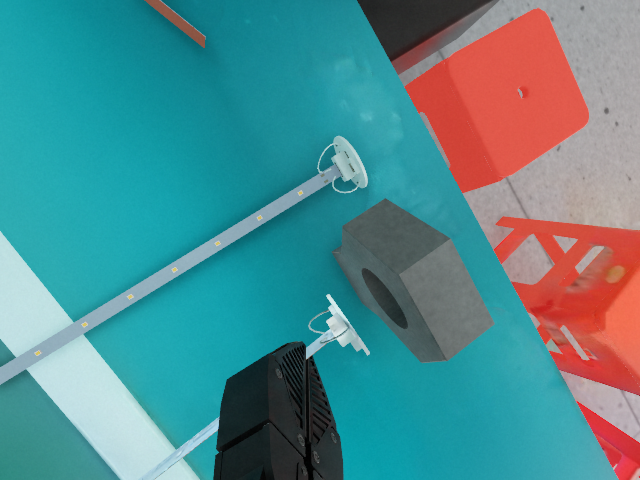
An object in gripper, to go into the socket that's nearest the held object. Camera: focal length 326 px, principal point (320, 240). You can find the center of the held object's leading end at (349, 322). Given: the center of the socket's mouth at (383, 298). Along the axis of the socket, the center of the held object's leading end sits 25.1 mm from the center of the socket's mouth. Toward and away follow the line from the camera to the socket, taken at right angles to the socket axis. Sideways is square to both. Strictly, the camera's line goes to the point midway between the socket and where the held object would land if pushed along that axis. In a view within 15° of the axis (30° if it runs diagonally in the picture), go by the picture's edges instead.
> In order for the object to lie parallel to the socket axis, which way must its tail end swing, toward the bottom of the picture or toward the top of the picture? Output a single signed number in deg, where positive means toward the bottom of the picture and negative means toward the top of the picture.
-1

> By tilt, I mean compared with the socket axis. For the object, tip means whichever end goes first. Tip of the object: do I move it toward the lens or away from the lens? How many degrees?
Away from the lens, 6°

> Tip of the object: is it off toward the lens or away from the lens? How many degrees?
Toward the lens, 6°

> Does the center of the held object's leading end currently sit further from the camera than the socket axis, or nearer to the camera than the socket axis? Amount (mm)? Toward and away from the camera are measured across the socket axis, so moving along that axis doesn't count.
Unclear from this view: probably between 3.0 mm nearer and 9.0 mm further. I'd look again from closer, or from another side.
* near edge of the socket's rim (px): (390, 292)
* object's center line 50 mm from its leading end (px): (279, 373)
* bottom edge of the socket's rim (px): (406, 329)
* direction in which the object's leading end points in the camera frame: [0.82, -0.57, 0.08]
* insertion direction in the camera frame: [0.83, -0.53, 0.17]
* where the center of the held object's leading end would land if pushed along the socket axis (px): (382, 298)
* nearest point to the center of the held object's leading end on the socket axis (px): (349, 322)
